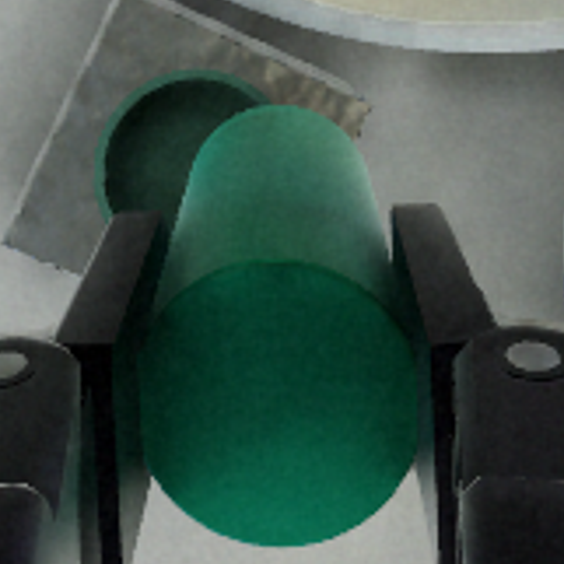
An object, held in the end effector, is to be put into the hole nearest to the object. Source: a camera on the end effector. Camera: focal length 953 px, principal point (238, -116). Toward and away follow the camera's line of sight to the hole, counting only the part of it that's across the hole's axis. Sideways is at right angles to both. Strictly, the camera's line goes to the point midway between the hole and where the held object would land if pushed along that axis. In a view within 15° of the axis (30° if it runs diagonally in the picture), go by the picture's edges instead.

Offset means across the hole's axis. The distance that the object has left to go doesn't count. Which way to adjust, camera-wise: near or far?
Near.
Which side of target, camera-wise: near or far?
Far.
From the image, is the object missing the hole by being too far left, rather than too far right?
No
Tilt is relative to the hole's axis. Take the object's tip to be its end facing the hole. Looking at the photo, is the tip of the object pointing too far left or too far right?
It's pointing too far right.
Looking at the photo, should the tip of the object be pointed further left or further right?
It should be pointed further left.
